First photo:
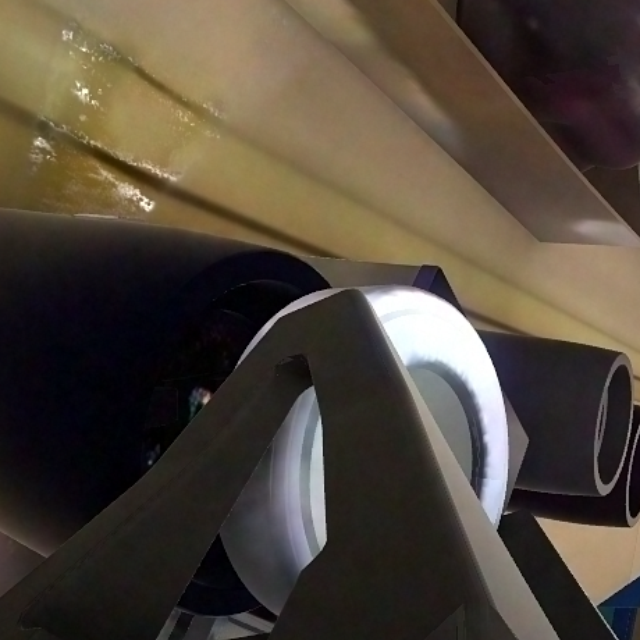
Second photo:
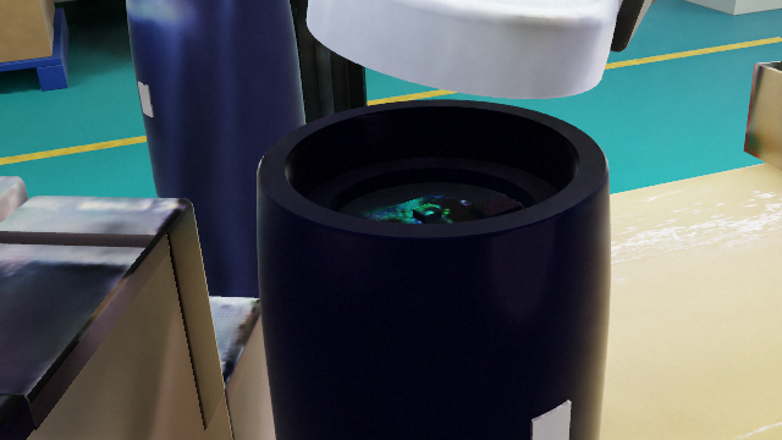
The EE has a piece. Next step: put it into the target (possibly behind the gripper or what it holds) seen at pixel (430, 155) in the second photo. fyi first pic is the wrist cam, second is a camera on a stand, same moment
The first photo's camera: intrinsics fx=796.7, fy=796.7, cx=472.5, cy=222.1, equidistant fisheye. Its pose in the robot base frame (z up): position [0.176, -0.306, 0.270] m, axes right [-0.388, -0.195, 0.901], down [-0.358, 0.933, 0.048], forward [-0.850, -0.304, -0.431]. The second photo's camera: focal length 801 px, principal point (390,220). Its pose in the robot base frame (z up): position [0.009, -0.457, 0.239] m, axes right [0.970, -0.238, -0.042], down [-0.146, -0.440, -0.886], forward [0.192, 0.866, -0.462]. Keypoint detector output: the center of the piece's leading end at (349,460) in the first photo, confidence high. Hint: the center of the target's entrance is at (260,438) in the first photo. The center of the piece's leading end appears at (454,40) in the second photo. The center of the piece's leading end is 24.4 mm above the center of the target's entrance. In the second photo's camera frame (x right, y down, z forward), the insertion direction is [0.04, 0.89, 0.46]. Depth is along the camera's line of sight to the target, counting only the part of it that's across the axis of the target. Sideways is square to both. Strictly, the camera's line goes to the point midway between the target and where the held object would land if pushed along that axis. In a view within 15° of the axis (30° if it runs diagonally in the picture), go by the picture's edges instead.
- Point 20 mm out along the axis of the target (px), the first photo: (344,460)
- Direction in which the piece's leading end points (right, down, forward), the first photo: [-0.83, 0.10, 0.55]
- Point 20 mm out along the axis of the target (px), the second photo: (428,64)
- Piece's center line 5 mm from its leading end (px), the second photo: (459,16)
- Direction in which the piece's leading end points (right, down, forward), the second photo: [-0.16, 0.86, 0.49]
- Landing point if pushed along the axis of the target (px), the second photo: (455,152)
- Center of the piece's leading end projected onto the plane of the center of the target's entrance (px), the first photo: (243,433)
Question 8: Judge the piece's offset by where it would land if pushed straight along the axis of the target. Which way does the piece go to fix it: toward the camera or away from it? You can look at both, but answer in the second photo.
Toward the camera, 1 mm.
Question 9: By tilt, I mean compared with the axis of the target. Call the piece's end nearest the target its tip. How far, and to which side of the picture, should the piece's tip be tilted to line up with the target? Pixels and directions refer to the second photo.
12° to the right
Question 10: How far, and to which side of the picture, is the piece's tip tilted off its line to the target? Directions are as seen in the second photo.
12° to the left
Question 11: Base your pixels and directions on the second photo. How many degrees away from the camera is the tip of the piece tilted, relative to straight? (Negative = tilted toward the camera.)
2°
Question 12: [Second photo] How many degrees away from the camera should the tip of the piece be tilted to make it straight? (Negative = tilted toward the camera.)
-2°
